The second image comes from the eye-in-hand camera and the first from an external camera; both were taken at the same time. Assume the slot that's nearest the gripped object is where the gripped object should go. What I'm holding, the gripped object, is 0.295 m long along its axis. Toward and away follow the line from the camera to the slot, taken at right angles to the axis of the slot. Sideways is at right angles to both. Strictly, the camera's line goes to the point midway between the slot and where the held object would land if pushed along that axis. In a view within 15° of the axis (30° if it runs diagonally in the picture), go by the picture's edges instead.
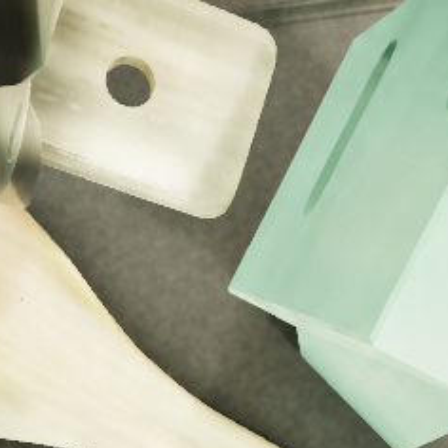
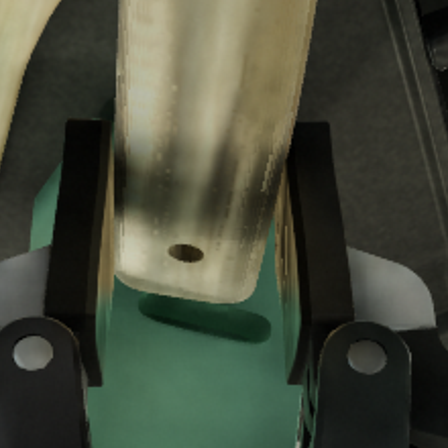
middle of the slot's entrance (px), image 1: (349, 128)
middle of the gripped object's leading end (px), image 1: (252, 131)
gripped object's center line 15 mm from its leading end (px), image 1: (148, 92)
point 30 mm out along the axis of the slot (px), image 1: (160, 15)
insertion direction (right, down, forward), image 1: [0.87, 0.43, 0.25]
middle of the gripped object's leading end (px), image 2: (183, 284)
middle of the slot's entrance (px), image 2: (205, 317)
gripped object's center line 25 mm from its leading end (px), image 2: (189, 224)
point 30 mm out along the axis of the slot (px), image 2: (246, 245)
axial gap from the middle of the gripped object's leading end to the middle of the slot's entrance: 12.2 mm
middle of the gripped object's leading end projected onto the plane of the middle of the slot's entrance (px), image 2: (169, 311)
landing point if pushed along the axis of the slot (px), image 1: (327, 174)
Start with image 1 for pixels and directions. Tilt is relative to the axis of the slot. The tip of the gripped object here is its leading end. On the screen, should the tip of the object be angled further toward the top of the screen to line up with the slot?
No
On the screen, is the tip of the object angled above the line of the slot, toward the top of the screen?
Yes
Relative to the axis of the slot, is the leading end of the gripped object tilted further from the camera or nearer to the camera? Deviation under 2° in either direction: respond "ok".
further
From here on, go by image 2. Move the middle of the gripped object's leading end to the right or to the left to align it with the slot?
right
